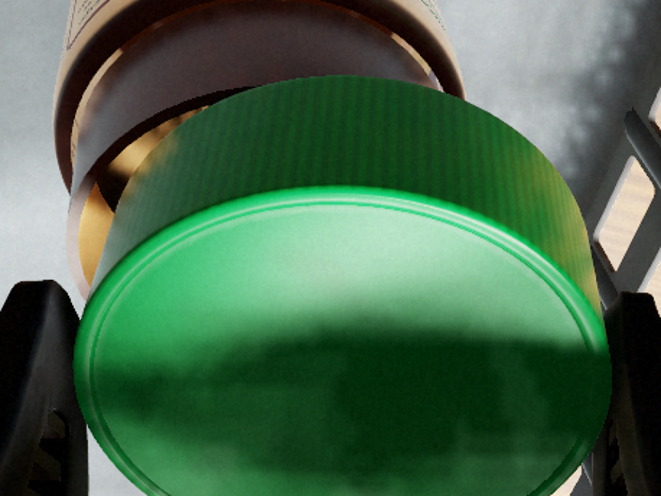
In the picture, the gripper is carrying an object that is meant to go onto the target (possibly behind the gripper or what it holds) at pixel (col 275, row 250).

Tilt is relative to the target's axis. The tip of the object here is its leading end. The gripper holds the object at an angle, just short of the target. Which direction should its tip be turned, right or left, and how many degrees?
Left, 8 degrees

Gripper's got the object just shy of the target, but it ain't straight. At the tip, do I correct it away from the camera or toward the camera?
Toward

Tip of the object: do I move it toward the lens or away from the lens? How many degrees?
Toward the lens, 5°

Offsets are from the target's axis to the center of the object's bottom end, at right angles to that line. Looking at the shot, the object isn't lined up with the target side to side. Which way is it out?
Right

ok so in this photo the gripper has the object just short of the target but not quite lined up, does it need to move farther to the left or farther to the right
farther to the left
